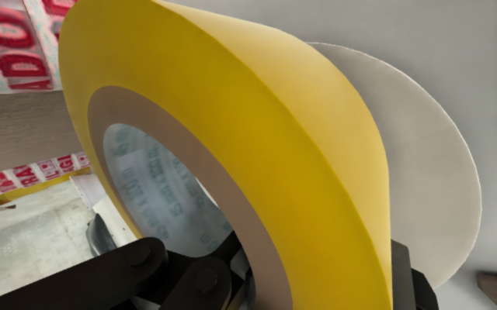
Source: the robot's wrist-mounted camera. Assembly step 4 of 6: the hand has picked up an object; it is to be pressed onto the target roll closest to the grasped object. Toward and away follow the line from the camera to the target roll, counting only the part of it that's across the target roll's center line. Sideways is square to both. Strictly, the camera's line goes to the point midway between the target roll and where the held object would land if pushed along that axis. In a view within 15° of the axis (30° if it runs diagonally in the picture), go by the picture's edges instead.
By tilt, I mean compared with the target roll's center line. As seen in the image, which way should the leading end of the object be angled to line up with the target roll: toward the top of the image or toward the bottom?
bottom

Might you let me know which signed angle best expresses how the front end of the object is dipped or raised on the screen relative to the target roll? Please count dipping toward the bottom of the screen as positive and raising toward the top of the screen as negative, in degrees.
-6.3°

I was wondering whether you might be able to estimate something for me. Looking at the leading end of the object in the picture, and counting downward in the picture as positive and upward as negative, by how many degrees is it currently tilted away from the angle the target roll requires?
-6.3°

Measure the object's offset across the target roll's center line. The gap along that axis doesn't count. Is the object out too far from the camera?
Yes

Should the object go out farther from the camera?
No

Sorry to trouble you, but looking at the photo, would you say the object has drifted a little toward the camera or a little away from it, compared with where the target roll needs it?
away

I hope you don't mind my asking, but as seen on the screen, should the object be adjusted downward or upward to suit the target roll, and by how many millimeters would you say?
Downward, 22.1 mm

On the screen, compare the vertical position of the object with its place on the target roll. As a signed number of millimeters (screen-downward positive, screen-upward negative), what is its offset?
-22.1 mm

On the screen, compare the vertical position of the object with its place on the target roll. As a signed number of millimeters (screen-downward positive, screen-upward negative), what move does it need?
+22.1 mm
